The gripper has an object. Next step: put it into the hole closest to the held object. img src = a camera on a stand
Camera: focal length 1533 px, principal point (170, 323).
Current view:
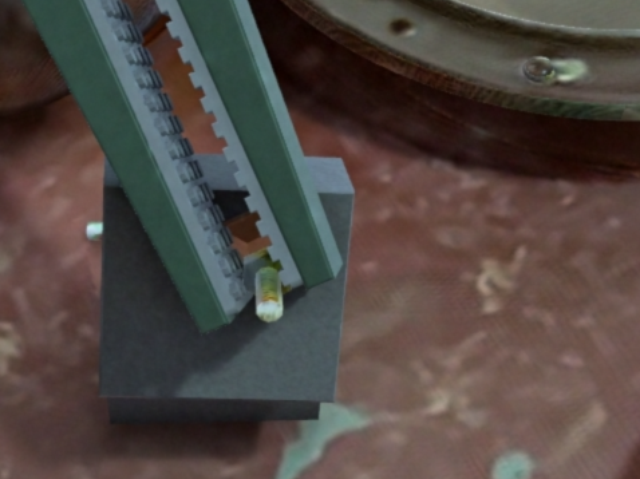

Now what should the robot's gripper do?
Move the object 1.2 mm to the left and 1.1 mm toward the viewer. Then guide it straight in.
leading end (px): (267, 269)
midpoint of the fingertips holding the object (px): (266, 278)
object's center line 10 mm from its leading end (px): (271, 292)
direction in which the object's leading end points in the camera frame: [-0.01, -0.39, 0.92]
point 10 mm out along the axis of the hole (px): (257, 260)
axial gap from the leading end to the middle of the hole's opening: 11.8 mm
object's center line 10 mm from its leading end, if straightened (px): (272, 293)
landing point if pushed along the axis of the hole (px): (261, 243)
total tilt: 2°
